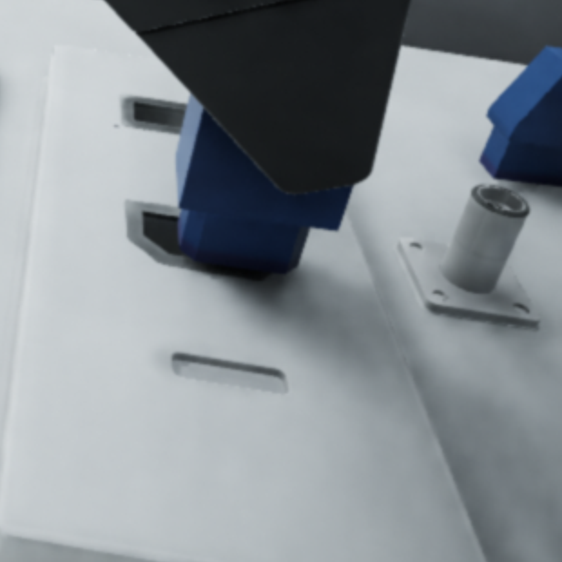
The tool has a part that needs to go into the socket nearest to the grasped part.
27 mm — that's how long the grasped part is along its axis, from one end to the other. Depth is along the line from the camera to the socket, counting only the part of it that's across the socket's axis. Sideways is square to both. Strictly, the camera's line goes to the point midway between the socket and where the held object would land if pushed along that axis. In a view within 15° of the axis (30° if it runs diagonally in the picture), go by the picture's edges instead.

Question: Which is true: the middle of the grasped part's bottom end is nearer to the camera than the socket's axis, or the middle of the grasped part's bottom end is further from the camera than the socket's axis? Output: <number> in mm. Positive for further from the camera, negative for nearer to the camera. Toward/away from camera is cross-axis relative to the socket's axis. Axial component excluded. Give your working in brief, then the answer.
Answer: Lower end at (236, 249), socket at (205, 240)
Gap along the axis ≈ 1.5 mm
Pushed straight in, it lands at (234, 257)
Its miss has a component of 7.9 px nearer to the camera
Scale that way ≈ 3.84 px/mm
Offset = 7.9 / 3.84 = 2.1 mm
=> -2.1

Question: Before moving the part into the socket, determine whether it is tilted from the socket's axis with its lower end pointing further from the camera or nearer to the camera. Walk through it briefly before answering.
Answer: If it were straight, the part would be seen about 56° from end-on
It's seen about 52° from end-on
Its top leans 56 - 52 = 4° nearer to the camera, so its lower end points further from the camera
=> further

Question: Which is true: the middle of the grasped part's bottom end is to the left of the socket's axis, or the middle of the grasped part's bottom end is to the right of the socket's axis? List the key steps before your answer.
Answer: Lower end at (236, 249), socket at (205, 240)
Gap along the axis ≈ 1.5 mm
Pushed straight in, it lands at (234, 257)
Its miss has a component of 33.2 px to the right
Scale that way ≈ 7.09 px/mm
Offset = 33.2 / 7.09 = 4.7 mm
=> right

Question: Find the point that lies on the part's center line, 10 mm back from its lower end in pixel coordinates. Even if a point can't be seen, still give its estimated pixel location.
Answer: (252, 194)

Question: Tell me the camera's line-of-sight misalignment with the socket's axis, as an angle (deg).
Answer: 56°
